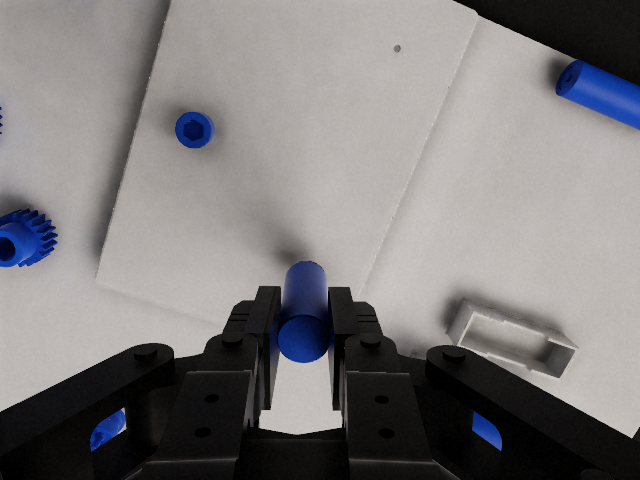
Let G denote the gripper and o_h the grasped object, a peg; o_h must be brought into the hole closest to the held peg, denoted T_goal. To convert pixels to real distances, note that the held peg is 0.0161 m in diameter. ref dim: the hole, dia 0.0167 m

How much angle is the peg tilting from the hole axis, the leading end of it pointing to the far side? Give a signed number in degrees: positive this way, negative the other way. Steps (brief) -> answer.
Leading end at (305, 280)
30 mm back along its center line: (304, 312)
If it were straight, that would be at (307, 312)
The difference has a component of 0.1 px to the far side
At about 2.75 px/mm, that's 0.1 / 2.75 = 0.0 mm
Its rear end leans asin(0.0 / 30) = 0° that way
Final answer: 0
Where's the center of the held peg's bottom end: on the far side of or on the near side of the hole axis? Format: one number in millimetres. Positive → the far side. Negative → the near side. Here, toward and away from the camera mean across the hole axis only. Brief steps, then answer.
Leading end at (305, 280), hole at (306, 279)
Gap along the axis ≈ 10.4 mm
Pushed straight in, it lands at (305, 271)
Its miss has a component of 8.9 px to the near side
Scale that way ≈ 2.26 px/mm
Offset = 8.9 / 2.26 = 3.9 mm
Final answer: -3.9
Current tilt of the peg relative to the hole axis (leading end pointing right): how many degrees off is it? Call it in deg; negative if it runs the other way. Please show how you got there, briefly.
Leading end at (305, 280)
30 mm back along its center line: (304, 312)
If it were straight, that would be at (307, 312)
The difference has a component of 2.9 px left
At about 3.0 px/mm, that's 2.9 / 3.0 = 1.0 mm
Its rear end leans asin(1.0 / 30) = 2° that way, so its leading end points right
Final answer: 2
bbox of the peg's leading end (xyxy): [285, 260, 325, 298]
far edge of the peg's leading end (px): (306, 298)
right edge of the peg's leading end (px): (326, 279)
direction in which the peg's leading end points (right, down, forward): [-0.02, -0.28, 0.96]
